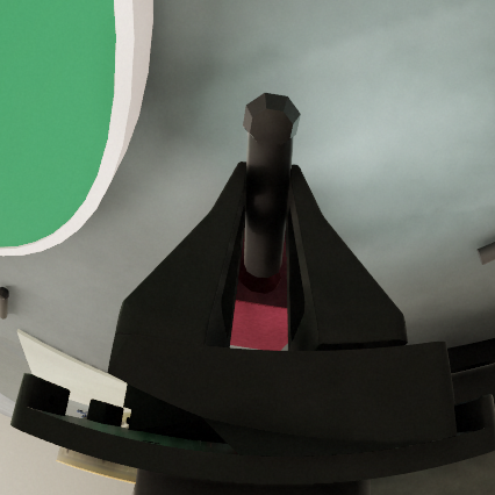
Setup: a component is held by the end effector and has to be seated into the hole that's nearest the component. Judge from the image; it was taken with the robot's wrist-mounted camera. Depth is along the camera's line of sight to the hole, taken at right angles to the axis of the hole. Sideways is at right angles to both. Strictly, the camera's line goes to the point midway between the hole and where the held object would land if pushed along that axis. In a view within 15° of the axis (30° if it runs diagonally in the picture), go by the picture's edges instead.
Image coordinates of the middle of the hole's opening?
(259, 274)
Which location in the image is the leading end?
(262, 264)
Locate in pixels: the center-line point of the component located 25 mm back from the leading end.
(266, 220)
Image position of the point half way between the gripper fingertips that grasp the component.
(268, 173)
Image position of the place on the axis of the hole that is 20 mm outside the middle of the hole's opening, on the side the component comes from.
(273, 249)
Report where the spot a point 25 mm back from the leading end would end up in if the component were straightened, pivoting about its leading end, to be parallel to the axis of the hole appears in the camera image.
(281, 229)
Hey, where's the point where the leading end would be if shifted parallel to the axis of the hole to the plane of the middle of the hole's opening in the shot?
(257, 274)
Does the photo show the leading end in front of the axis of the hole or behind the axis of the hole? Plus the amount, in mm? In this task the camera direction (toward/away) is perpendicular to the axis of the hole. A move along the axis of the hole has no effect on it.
0.7 mm in front
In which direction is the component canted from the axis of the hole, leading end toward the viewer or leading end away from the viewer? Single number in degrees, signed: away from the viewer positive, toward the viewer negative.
-3
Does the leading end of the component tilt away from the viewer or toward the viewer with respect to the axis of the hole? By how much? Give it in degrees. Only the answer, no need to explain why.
3° toward
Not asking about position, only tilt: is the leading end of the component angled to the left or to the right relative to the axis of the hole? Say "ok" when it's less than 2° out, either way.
Right
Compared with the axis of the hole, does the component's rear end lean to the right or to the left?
Left
